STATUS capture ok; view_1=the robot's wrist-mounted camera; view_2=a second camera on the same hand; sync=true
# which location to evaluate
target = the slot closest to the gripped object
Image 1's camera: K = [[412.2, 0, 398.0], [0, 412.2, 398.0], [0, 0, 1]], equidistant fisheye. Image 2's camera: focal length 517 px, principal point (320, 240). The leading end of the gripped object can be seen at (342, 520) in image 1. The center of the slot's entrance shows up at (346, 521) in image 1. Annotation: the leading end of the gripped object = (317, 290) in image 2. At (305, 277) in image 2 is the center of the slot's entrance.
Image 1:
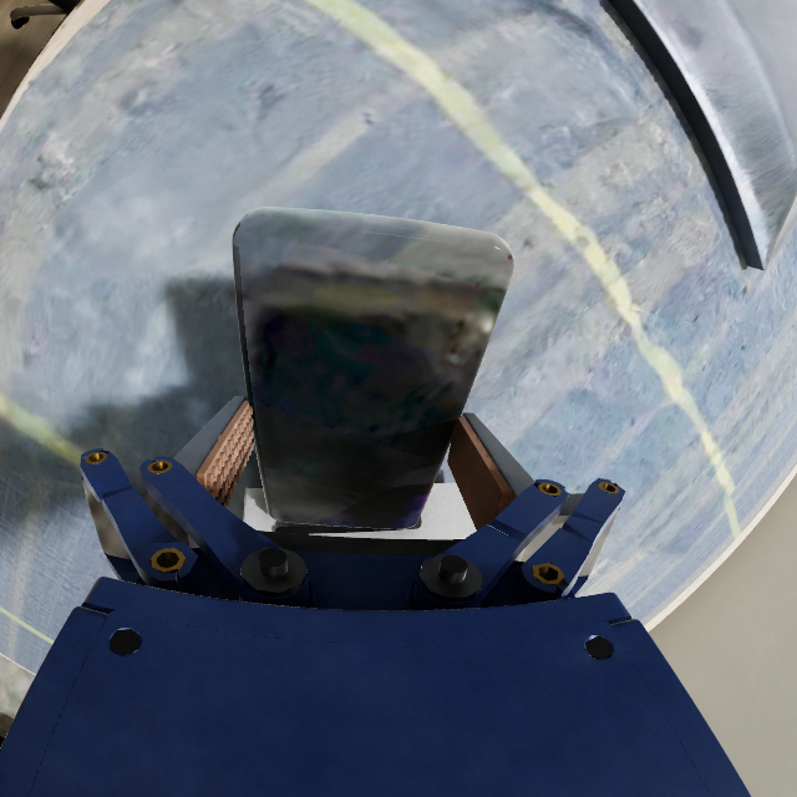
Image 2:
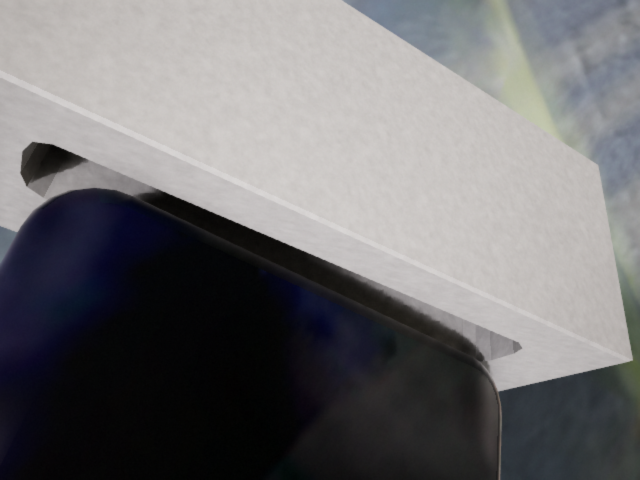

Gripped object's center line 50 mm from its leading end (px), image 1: (348, 466)
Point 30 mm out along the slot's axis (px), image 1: (350, 496)
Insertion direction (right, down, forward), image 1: [-0.16, 0.65, 0.75]
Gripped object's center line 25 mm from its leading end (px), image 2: (279, 467)
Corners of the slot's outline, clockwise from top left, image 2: (24, 132), (532, 348), (475, 365), (18, 188)
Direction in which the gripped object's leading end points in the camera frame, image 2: [0.19, -0.86, 0.47]
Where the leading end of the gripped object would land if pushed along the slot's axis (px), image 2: (318, 282)
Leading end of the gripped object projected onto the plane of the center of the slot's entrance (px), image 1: (342, 521)
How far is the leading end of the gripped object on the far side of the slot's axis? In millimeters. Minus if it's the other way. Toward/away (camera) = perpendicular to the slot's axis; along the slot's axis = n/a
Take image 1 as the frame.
-1
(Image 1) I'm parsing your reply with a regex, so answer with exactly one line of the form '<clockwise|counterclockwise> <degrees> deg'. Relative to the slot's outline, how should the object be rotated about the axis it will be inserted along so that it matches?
counterclockwise 6 deg
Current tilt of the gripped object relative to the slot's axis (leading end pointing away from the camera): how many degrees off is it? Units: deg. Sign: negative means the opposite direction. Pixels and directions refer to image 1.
-4
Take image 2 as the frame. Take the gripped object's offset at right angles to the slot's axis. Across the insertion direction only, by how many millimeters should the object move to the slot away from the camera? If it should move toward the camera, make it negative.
-1 mm
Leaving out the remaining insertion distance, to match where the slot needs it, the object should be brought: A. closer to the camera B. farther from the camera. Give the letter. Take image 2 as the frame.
A
